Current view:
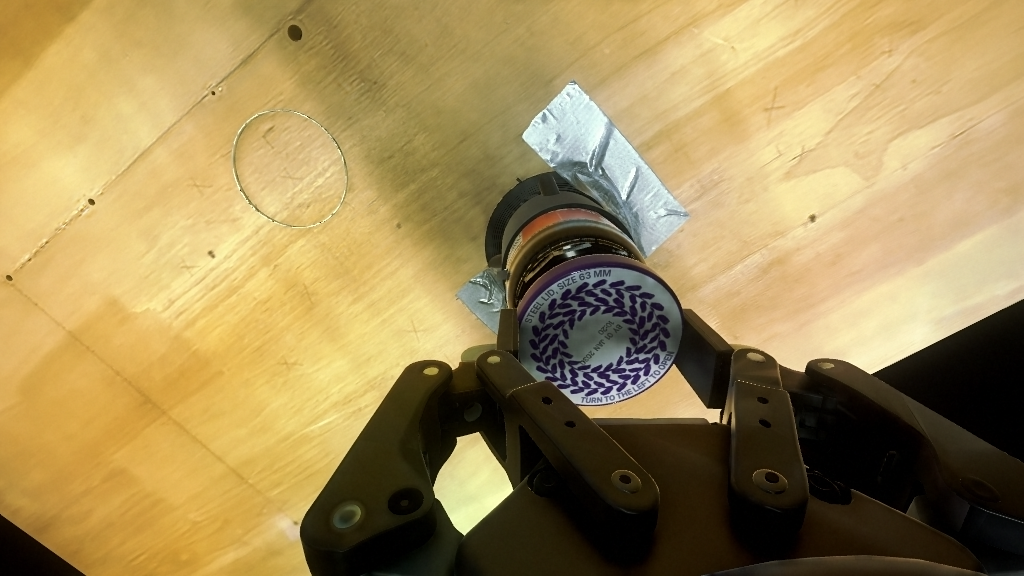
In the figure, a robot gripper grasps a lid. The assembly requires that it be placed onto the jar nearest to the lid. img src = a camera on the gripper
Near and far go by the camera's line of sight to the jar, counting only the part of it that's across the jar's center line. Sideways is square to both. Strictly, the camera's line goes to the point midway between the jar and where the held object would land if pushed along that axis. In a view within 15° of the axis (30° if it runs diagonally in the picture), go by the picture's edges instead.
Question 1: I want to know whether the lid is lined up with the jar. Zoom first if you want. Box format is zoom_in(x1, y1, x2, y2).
zoom_in(460, 170, 710, 420)
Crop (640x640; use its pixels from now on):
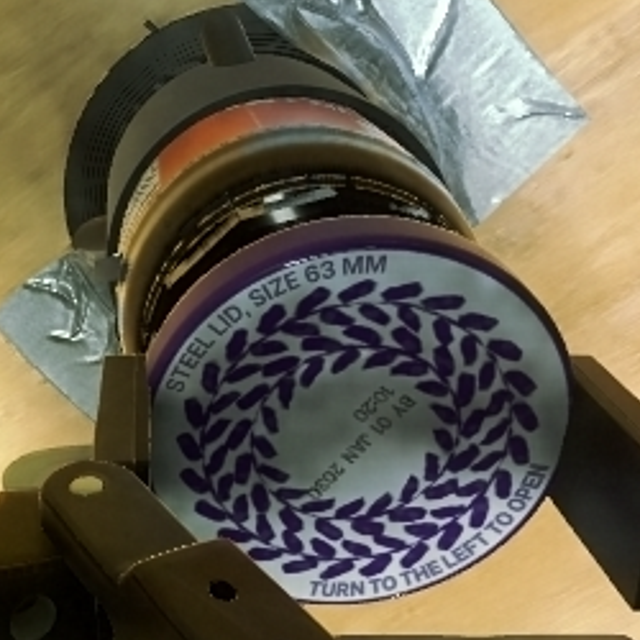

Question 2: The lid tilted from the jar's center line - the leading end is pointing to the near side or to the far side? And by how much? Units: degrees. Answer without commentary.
Near side, 8 degrees

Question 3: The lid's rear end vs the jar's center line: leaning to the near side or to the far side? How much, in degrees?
Far side, 8 degrees

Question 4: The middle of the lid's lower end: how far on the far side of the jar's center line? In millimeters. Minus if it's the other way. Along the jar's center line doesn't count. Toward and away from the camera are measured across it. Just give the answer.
3.5
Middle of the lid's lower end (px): (343, 405)
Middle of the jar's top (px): (327, 375)
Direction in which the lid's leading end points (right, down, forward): [-0.01, -0.45, 0.89]
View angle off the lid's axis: 35 degrees
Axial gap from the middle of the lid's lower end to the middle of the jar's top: 5.4 mm
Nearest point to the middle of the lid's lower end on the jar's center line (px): (333, 388)
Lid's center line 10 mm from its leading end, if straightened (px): (356, 433)
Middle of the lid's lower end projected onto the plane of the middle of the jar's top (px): (337, 392)
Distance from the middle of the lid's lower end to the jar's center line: 3.5 mm
